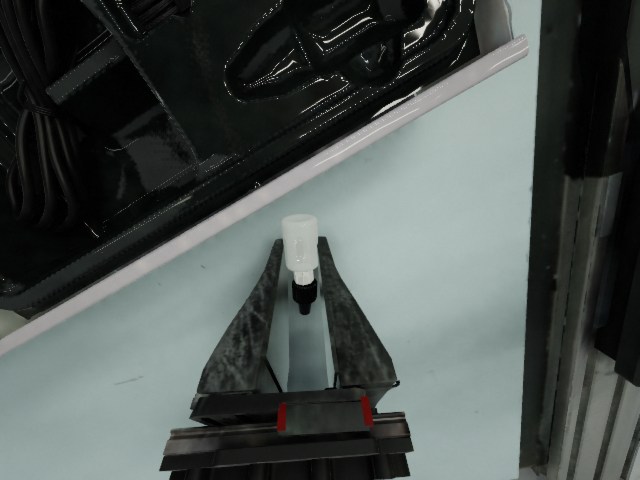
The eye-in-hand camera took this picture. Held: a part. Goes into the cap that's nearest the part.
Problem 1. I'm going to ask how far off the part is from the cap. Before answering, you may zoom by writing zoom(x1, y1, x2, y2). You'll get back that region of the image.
zoom(240, 220, 340, 320)
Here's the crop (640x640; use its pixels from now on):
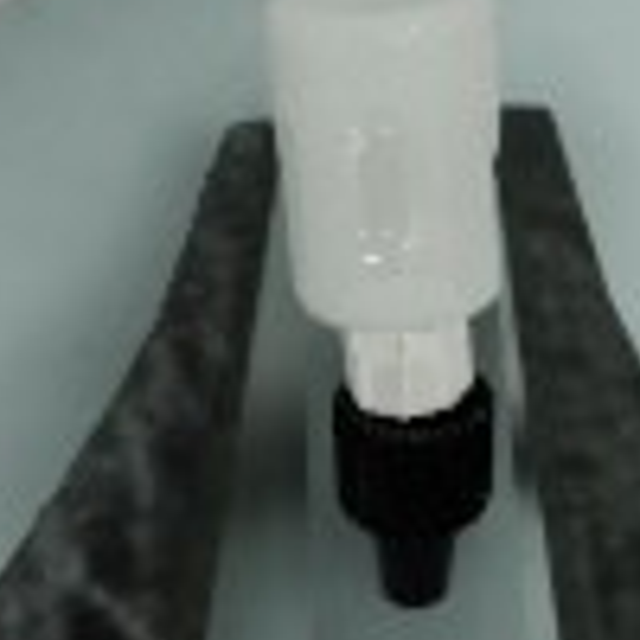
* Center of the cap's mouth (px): x=414, y=393
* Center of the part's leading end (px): x=410, y=383
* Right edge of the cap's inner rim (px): x=483, y=391
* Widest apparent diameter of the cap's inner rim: 138 px
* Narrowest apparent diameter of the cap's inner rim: 68 px
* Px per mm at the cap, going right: 10.0
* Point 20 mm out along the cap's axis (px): x=413, y=206
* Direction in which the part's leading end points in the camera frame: [0.05, 0.93, 0.37]
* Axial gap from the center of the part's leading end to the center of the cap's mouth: 1.0 mm
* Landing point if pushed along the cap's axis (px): x=410, y=392
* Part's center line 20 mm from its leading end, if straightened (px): x=409, y=196
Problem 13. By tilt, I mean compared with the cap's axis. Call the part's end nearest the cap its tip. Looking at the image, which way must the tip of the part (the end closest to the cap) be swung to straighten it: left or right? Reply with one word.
left
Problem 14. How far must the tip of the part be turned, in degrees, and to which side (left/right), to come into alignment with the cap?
4.0 degrees, left
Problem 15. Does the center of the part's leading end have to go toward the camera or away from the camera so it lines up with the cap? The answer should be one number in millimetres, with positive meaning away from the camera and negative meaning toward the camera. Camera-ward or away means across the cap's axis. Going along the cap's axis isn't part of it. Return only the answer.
0.0
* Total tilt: 4.9 deg
